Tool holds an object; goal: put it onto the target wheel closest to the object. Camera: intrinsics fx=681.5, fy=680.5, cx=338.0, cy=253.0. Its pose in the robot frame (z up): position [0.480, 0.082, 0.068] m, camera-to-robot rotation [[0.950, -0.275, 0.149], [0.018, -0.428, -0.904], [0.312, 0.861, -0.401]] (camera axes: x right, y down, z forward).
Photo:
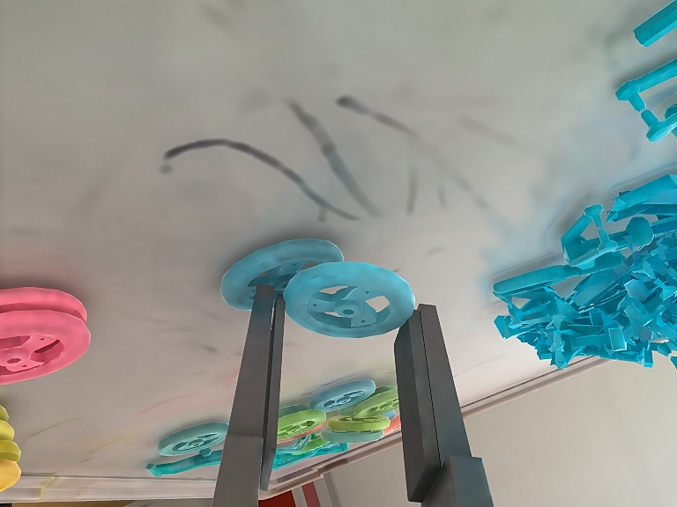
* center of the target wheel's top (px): (285, 285)
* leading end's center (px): (348, 293)
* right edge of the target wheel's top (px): (345, 265)
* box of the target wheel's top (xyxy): [224, 254, 344, 313]
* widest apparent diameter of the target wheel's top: 125 px
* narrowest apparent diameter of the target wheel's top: 48 px
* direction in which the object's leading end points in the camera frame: [0.04, -0.83, 0.56]
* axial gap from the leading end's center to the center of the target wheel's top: 7.5 mm
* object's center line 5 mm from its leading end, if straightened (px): (355, 312)
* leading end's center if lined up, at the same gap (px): (294, 313)
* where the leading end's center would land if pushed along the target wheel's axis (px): (338, 265)
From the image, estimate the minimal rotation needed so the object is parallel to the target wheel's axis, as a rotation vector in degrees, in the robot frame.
[9, 20, 0]
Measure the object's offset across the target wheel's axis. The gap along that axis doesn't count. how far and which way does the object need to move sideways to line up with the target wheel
13.6 mm left
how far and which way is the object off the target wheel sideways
13.6 mm right
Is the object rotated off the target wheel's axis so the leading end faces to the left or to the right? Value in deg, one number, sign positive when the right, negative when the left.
19
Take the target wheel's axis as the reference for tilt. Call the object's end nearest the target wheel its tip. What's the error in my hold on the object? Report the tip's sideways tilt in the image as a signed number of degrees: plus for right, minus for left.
19°
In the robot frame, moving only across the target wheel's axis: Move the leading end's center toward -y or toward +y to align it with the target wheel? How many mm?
-y, 2.7 mm
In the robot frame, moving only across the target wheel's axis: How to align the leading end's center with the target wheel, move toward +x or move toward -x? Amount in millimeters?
-x, 13.3 mm
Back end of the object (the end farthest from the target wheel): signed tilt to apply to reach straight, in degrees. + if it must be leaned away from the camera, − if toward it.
12°
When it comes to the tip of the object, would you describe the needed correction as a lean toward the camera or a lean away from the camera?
Toward
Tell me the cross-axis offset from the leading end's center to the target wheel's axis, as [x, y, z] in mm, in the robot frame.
[-13.3, -2.7, 0.0]
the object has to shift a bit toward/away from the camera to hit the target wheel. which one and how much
away, 1.2 mm
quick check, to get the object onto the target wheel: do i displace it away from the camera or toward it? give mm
away from the camera, 1.2 mm
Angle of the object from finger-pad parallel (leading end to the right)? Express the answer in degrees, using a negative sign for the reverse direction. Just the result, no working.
0
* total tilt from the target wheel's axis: 22°
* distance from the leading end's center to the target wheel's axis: 13.6 mm
